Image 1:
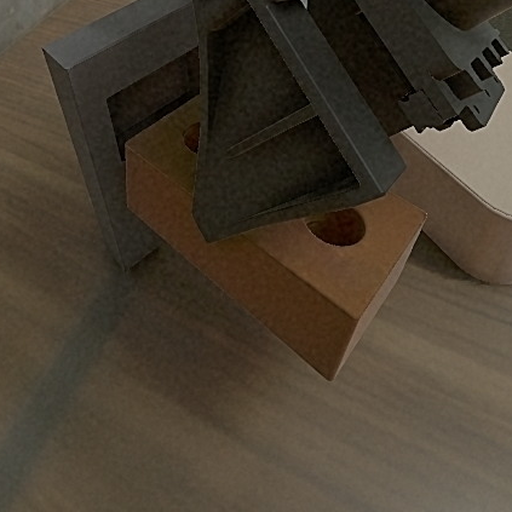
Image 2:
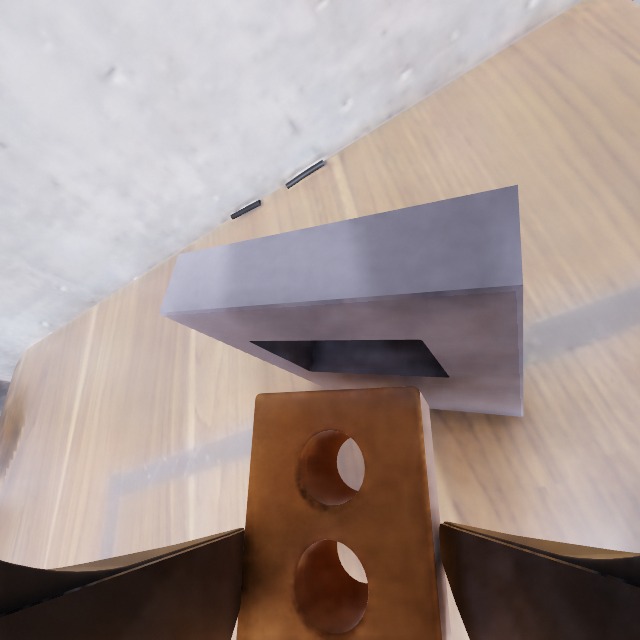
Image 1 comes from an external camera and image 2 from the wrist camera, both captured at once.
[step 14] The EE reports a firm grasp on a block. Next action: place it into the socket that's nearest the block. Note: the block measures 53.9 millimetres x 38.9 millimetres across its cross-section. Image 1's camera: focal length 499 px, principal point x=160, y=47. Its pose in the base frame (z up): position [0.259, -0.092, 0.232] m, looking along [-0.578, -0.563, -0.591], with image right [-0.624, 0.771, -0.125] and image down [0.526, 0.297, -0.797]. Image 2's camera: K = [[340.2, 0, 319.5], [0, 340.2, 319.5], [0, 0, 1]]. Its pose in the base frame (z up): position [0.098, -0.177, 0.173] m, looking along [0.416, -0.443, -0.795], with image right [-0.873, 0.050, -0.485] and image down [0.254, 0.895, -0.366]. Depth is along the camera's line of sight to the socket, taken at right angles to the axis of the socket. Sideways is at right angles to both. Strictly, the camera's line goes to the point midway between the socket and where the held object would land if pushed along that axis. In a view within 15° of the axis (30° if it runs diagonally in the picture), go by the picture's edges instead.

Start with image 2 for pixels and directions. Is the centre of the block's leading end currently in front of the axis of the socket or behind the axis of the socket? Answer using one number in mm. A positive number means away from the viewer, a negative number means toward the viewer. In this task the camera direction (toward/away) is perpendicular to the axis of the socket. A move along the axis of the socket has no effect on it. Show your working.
Image 2: leading end at x=347, y=397, socket at x=351, y=359
Image 1: leading end at x=168, y=145, socket at x=163, y=102
Let g be the gap along the axis, d the offset away from image 2's camera, and s the offset to the right in image 2
s ≈ 0.4 mm
In image 2 it looks 13.8 mm out along the axis: 0.97 g + 0.24 d = 13.8
In image 1 it looks 14.0 mm across the axis (down is positive): 0.83 d - 0.56 s = 14.0
Solving: g = 10.0 mm, d = 17.1 mm
Final answer: 17.1

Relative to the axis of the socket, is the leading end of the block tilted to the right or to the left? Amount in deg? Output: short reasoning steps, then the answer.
Leading end at x=347, y=397
50 mm back along its center line: x=349, y=561
If it were straight, that would be at x=327, y=558
The difference has a component of 22.8 px to the right
At about 3.25 px/mm, that's 22.8 / 3.25 = 7.0 mm
Its rear end leans asin(7.0 / 50) = 8° that way, so its leading end points to the left
Final answer: 8° left

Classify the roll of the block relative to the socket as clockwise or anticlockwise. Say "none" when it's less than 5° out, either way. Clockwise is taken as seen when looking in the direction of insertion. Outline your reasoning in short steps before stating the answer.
Across its leading end, its midline runs from x=280, y=400 to x=424, y=394
Matched to the socket, that would run from x=285, y=401 to x=422, y=393
So it's rolled about 8° clockwise
Final answer: clockwise
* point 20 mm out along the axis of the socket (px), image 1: x=191, y=124
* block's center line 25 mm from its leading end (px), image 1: x=209, y=174
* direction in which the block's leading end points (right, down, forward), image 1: [-0.71, -0.39, 0.59]
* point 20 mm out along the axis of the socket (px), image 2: x=343, y=423
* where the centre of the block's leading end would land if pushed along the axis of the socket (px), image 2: x=350, y=370
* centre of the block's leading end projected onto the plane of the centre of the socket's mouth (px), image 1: x=155, y=133

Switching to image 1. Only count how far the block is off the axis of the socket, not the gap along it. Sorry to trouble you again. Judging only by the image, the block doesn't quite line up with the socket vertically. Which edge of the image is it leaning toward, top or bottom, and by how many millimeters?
Bottom, 13.6 mm
